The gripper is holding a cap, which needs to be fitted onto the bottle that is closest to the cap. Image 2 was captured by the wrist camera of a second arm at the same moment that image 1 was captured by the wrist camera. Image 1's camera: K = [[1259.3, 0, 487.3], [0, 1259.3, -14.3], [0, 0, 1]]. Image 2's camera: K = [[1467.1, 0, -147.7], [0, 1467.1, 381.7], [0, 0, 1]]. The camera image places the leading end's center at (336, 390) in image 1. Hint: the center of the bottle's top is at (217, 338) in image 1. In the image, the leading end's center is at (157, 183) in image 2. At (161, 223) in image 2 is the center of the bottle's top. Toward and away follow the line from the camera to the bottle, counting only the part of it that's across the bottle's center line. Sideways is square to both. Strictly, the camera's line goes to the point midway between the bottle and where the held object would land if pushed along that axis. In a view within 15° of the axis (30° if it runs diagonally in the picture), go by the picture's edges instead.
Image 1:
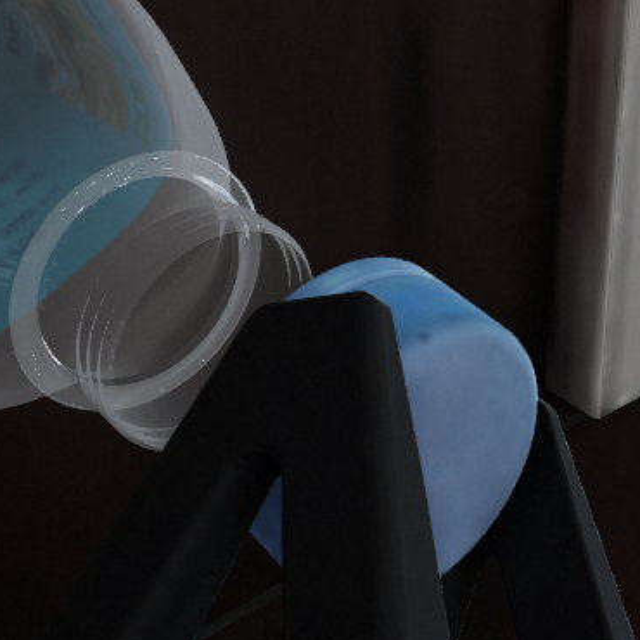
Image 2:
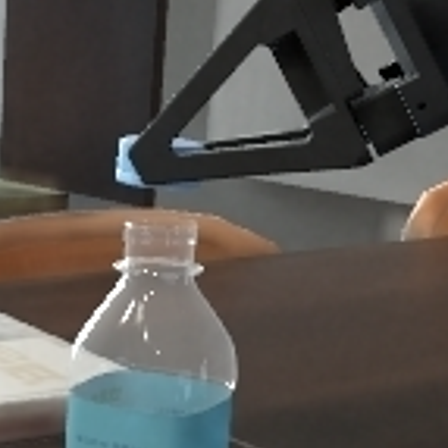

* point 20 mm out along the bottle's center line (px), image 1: (326, 423)
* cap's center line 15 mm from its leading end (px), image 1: (424, 468)
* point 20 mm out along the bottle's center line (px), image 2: (164, 168)
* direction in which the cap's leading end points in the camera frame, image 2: [-0.07, 0.96, 0.28]
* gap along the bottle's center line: 14 mm
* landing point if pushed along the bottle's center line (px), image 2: (155, 220)
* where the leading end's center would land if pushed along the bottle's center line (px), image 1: (263, 335)
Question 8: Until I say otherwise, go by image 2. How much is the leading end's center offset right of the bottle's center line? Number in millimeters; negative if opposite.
-2
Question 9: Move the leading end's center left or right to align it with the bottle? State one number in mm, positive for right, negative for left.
+2
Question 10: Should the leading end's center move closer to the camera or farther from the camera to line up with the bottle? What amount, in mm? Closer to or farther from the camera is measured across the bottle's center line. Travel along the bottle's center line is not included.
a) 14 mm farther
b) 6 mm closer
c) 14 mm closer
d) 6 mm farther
b
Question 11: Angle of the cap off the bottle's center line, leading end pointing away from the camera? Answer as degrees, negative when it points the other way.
0
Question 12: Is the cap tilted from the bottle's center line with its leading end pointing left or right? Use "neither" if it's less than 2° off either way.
left
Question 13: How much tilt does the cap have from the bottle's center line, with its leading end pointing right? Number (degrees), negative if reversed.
-4
